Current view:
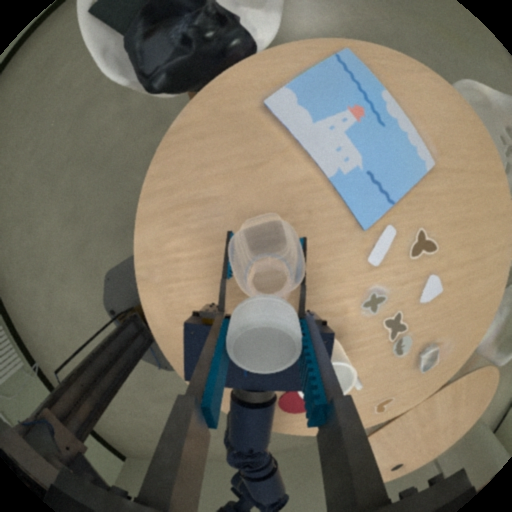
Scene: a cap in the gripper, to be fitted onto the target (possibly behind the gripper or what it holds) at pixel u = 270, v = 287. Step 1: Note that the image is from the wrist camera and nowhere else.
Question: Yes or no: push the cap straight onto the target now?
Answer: No. Swing the cap's back end 6° to the near side, pivoting on its leading end. Shift the cap 4 mm right and 8 mm to the near side. Then slide it straight on.
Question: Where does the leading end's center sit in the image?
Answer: [264, 320]
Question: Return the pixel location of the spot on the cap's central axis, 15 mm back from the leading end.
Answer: [264, 340]
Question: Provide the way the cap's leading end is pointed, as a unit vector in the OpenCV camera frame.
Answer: [0.03, -0.33, 0.94]
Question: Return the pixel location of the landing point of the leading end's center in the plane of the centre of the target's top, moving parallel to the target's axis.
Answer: [264, 299]
